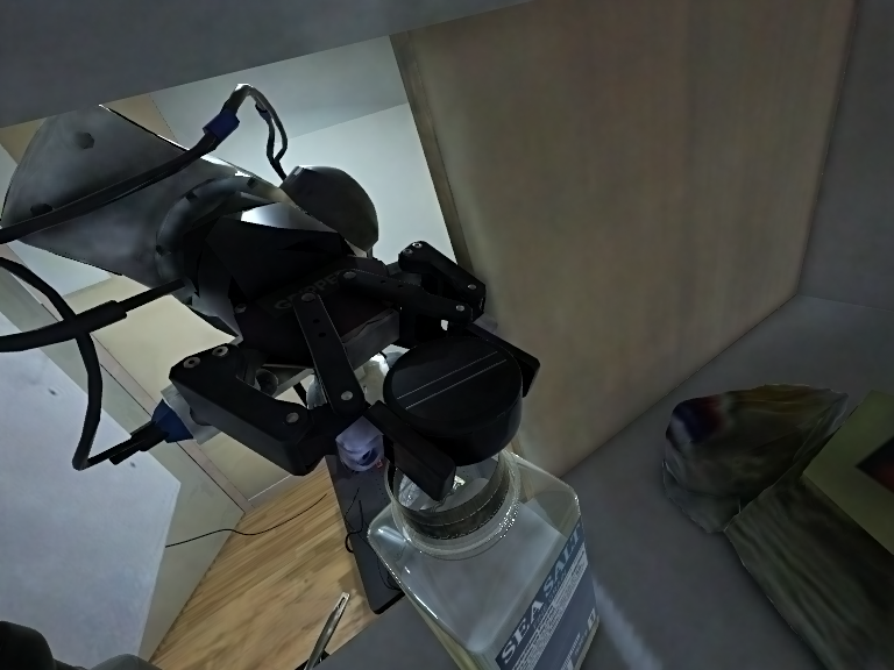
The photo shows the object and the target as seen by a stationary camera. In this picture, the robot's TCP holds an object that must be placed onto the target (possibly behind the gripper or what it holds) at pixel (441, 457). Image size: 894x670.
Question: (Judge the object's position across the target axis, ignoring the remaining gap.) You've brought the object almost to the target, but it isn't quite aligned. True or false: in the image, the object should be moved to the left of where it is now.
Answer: True

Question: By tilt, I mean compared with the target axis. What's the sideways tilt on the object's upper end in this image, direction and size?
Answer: Right, 8°

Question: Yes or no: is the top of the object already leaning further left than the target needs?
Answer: no

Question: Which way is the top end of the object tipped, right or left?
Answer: It's tipped right.

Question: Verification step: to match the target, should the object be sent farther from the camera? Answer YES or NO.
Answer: NO

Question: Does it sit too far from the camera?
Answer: Yes.

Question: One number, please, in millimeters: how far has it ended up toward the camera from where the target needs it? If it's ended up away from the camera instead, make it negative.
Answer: -13.3 mm

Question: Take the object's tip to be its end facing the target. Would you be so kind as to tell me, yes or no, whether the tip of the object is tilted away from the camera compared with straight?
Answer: Yes
